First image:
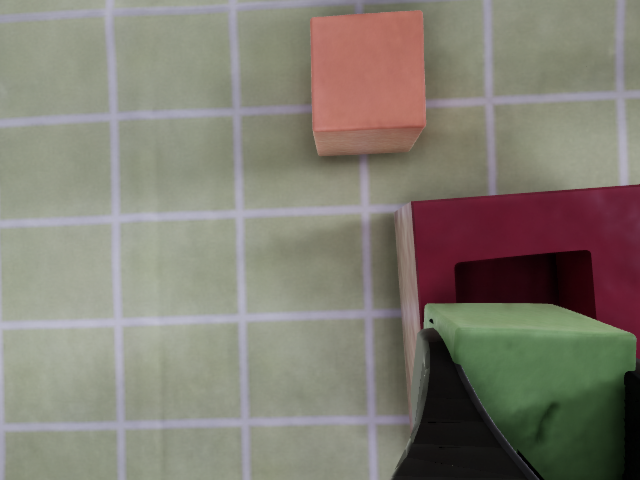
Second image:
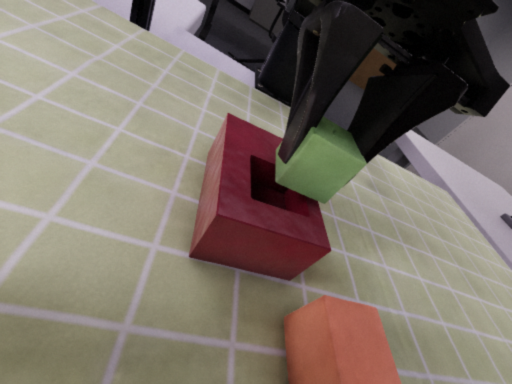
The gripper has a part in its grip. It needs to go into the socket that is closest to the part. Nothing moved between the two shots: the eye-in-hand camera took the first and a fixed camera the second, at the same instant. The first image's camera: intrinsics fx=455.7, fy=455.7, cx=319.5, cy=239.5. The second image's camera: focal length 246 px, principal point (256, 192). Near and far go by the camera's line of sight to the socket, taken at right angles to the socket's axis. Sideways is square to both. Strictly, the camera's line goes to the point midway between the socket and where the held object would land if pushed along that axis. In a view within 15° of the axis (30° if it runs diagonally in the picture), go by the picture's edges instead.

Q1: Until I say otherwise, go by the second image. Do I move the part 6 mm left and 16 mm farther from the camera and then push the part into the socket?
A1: Not yet. That move goes the wrong way. Twist the part 6° counterclockwise, as seen from its rear end. Shift the part 6 mm left and 16 mm closer to the camera. Then slide it straight in.
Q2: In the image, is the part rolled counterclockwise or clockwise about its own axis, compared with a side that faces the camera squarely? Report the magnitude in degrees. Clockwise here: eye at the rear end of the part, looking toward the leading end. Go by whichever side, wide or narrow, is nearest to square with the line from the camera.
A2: Counterclockwise, 27°
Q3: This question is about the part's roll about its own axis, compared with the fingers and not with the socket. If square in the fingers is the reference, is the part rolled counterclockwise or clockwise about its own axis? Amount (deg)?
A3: Clockwise, 1°
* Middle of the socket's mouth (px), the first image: (526, 322)
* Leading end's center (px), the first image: (487, 366)
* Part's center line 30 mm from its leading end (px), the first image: (535, 404)
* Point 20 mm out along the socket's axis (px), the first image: (561, 335)
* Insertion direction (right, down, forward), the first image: [0.04, 0.02, 1.00]
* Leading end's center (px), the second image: (299, 175)
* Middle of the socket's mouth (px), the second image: (279, 185)
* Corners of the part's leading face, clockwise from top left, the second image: (275, 148), (318, 170), (325, 205), (275, 182)
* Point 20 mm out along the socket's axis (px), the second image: (298, 161)
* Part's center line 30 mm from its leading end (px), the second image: (331, 139)
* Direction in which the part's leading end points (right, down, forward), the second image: [-0.48, 0.63, 0.61]
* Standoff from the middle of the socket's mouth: 5 mm
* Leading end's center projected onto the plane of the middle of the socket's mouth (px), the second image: (295, 180)
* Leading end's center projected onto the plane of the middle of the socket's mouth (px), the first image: (481, 361)
